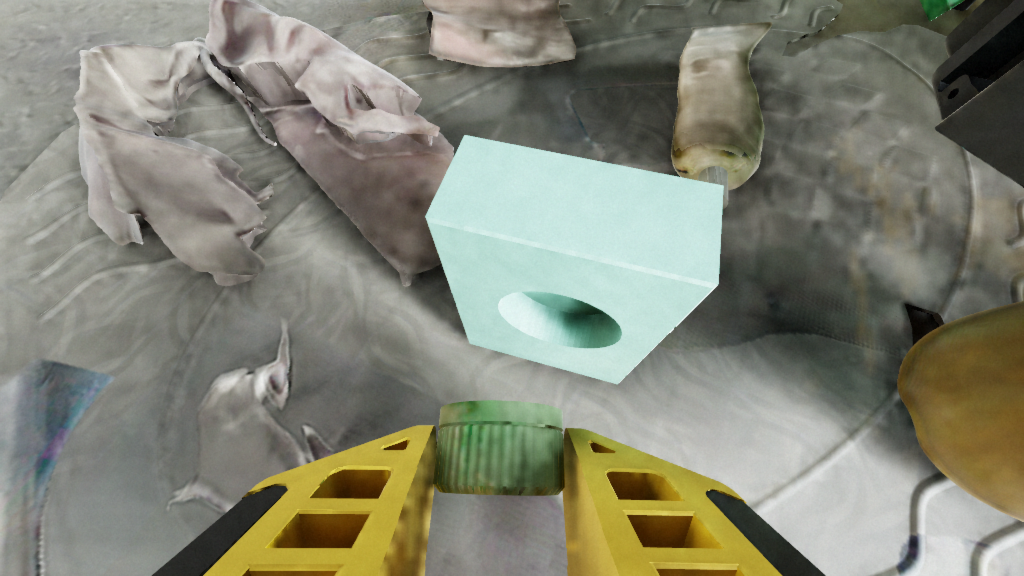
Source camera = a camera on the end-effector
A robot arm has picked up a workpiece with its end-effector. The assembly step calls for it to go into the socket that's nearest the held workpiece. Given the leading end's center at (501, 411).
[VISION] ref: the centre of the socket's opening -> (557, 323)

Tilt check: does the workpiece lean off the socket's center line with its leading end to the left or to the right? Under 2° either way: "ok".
left

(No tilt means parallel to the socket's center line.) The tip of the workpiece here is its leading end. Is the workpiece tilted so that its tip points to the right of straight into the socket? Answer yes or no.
no

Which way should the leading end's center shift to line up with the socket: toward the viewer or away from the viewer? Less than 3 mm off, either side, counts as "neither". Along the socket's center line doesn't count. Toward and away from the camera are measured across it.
toward

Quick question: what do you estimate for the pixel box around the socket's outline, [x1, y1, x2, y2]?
[498, 291, 621, 348]

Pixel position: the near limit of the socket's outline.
(567, 296)

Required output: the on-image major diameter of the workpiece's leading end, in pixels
121 px

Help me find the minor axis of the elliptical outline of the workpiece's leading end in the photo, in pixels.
20 px

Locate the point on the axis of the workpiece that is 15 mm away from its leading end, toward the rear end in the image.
(499, 482)

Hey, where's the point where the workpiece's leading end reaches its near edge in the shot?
(501, 400)

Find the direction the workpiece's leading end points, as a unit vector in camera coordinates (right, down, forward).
[0.02, -0.89, 0.45]

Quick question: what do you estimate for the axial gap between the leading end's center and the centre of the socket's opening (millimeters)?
22.5 mm

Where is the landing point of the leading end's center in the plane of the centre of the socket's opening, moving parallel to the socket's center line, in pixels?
(526, 326)
